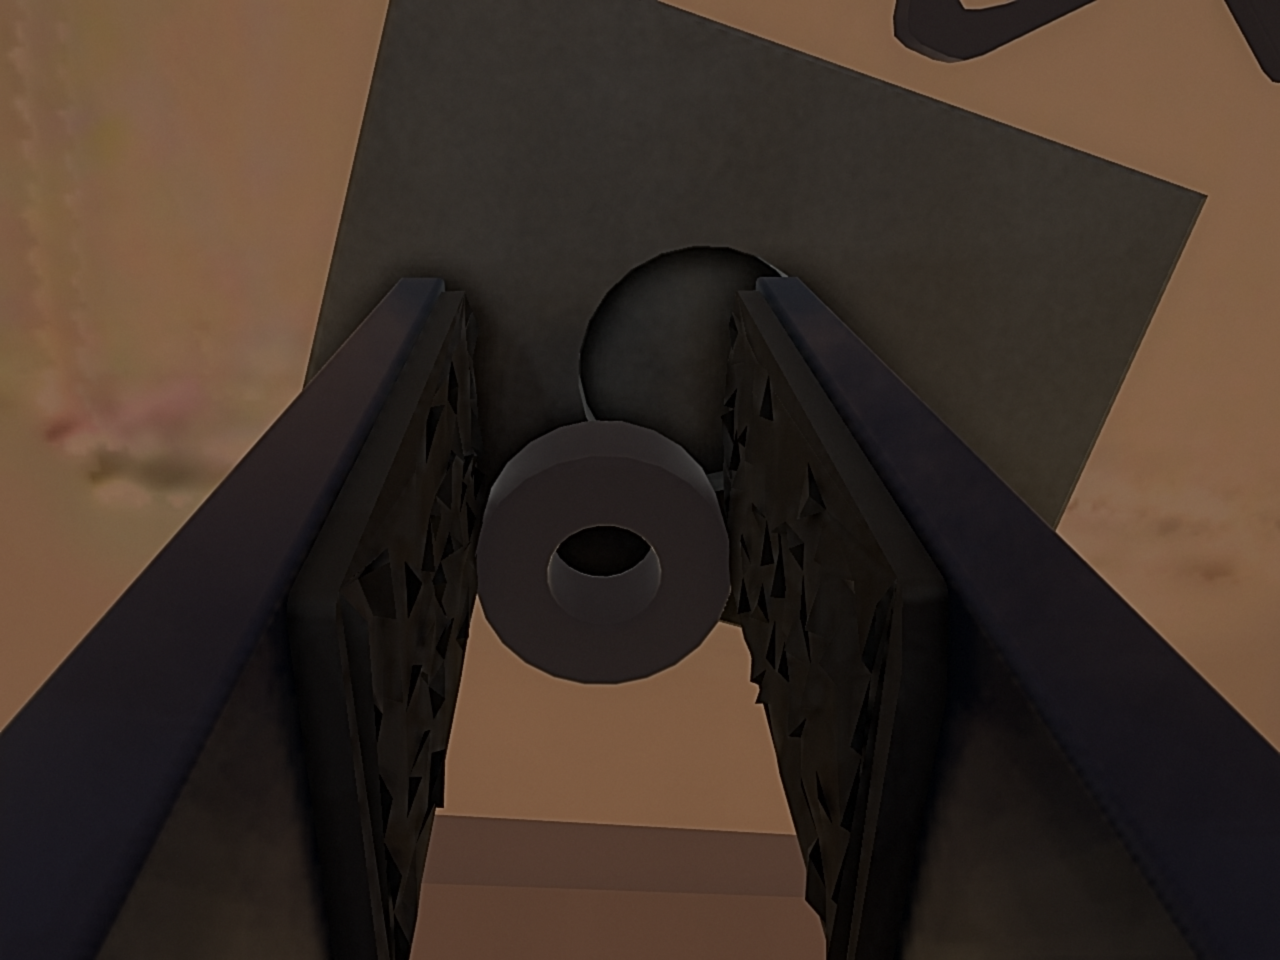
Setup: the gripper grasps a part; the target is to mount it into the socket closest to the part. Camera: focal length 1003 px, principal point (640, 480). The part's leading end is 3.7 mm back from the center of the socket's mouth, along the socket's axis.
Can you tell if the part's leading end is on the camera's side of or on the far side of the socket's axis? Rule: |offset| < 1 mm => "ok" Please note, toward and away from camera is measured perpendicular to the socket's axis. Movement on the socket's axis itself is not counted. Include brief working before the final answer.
Leading end at (602, 529), socket at (703, 373)
Gap along the axis ≈ 3.7 mm
Pushed straight in, it lands at (602, 516)
Its miss has a component of 116.6 px away from the camera
Scale that way ≈ 9.75 px/mm
Offset = 116.6 / 9.75 = 12.0 mm
Answer: far side
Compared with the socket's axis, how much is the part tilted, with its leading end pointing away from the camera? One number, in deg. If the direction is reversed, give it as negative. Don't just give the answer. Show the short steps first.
Leading end at (602, 529)
10 mm back along its center line: (604, 579)
If it were straight, that would be at (604, 568)
The difference has a component of 11.1 px away from the camera
At about 10.59 px/mm, that's 11.1 / 10.59 = 1.0 mm
Its rear end leans asin(1.0 / 10) = 6° that way, so its leading end points towards the camera
Answer: -6
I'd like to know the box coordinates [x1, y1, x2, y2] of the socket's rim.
[578, 245, 827, 492]
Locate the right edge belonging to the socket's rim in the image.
(825, 345)
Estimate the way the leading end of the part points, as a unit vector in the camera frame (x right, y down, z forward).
[-0.05, -0.39, 0.92]
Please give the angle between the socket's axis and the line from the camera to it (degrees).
13 degrees
